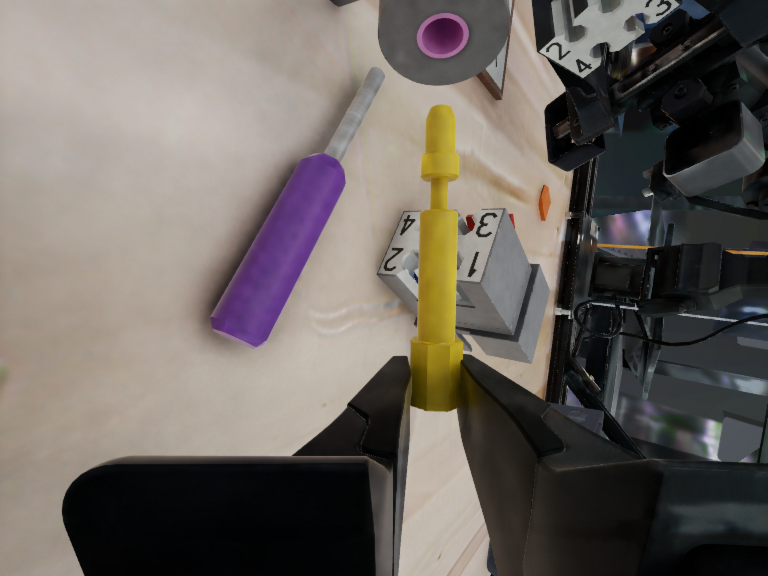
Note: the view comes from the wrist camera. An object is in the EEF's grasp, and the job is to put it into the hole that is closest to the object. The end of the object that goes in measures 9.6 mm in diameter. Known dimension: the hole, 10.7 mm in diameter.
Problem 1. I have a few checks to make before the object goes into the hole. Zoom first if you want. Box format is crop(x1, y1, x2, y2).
crop(220, 0, 560, 340)
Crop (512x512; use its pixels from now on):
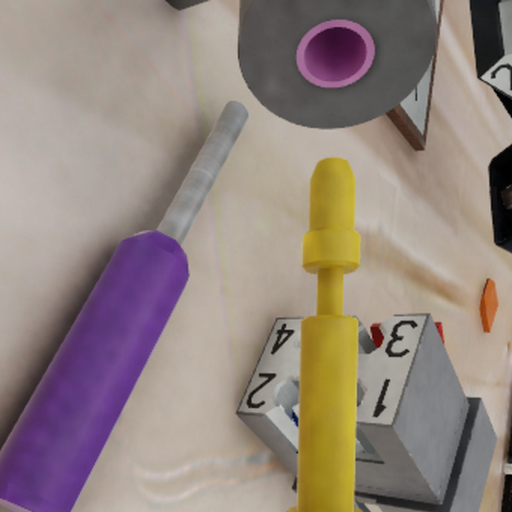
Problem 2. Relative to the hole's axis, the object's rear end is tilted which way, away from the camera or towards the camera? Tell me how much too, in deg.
away, 20 deg
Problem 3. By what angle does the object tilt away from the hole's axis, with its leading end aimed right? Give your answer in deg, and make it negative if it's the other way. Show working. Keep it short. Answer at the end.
Leading end at (332, 162)
50 mm back along its center line: (326, 464)
If it were straight, that would be at (333, 456)
The difference has a component of 8.0 px left
At about 6.5 px/mm, that's 8.0 / 6.5 = 1.2 mm
Its rear end leans asin(1.2 / 50) = 1° that way, so its leading end points right
=> +1
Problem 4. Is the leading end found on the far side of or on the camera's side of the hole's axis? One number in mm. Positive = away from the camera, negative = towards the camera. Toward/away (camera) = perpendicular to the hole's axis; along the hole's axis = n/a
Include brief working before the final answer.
Leading end at (332, 162), hole at (335, 55)
Gap along the axis ≈ 20.6 mm
Pushed straight in, it lands at (332, 64)
Its miss has a component of 8.4 px away from the camera
Scale that way ≈ 5.01 px/mm
Offset = 8.4 / 5.01 = 1.7 mm
=> +1.7
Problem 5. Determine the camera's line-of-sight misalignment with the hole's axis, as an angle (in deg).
42 deg
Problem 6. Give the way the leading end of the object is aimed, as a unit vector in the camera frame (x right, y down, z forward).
[0.01, -1.00, -0.05]
